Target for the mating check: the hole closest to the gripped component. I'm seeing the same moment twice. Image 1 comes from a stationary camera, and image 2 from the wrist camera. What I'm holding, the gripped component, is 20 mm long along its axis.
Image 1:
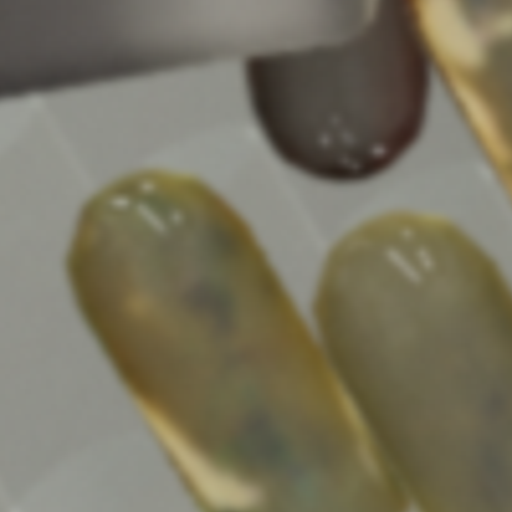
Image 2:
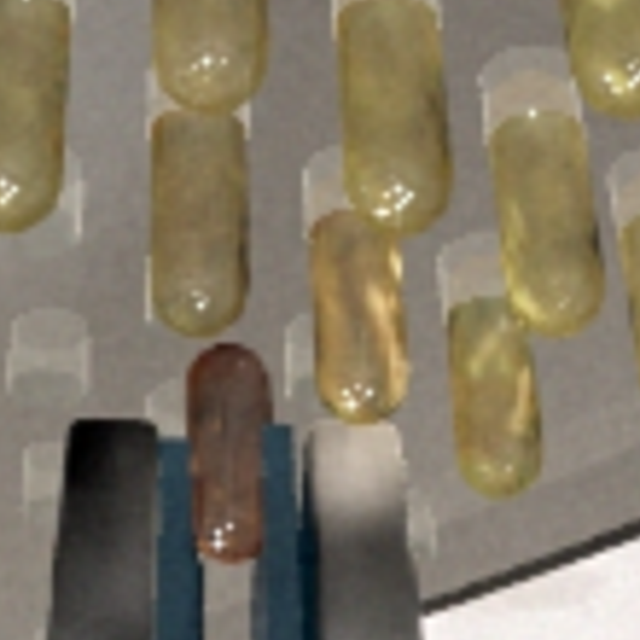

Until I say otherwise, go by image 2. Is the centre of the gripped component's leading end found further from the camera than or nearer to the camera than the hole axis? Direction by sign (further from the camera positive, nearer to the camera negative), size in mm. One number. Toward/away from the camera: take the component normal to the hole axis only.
0

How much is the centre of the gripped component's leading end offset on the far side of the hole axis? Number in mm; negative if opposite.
0

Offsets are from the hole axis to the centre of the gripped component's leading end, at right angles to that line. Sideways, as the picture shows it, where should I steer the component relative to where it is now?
Further left

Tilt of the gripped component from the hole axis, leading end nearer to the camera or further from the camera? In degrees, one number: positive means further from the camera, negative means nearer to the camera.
+20

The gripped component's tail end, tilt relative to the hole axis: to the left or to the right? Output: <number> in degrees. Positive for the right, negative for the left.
+1
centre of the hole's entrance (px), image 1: (409, 217)
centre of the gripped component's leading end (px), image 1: (355, 170)
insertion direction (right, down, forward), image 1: [0.49, 0.78, 0.38]
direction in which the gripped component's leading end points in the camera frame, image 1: [0.18, 0.85, 0.50]
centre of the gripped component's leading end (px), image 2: (226, 357)
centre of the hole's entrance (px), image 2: (190, 317)
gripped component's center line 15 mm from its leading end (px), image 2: (232, 502)
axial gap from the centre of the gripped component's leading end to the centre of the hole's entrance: 3 mm
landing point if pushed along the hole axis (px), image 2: (226, 316)
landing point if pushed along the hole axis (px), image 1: (403, 252)

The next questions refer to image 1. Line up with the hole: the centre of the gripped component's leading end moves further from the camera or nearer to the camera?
further

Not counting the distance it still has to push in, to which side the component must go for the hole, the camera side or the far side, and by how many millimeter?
To the far side, 2 mm.
